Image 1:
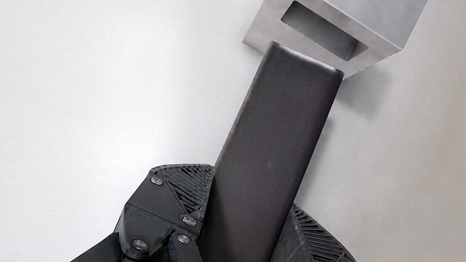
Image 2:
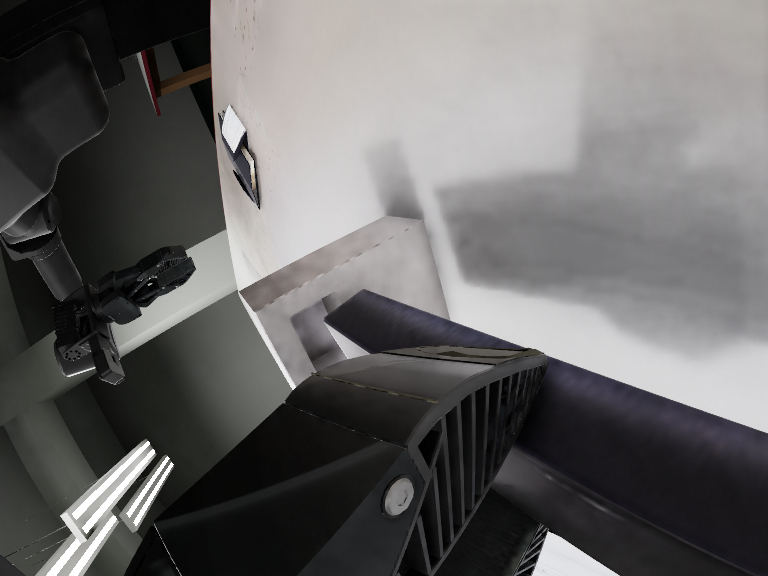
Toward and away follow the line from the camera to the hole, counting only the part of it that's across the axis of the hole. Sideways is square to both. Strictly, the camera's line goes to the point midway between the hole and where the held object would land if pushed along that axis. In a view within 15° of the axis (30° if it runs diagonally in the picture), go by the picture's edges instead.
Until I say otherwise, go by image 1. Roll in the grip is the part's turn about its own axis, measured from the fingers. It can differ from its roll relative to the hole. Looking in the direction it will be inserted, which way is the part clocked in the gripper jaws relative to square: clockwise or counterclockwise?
Counterclockwise

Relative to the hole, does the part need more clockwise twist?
Yes.

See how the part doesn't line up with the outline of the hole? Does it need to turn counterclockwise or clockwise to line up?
clockwise

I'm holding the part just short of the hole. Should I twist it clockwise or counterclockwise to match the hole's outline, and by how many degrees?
Clockwise, 7 degrees.

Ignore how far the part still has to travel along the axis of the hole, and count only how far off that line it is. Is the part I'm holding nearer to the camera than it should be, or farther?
It's farther than it should be.

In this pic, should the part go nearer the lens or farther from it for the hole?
Nearer

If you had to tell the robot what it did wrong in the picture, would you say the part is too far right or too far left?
I'd say it's too far left.

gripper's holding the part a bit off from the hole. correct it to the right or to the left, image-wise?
to the right

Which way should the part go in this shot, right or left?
It should go right.

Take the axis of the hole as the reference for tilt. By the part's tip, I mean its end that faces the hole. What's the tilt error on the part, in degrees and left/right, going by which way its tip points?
6° left
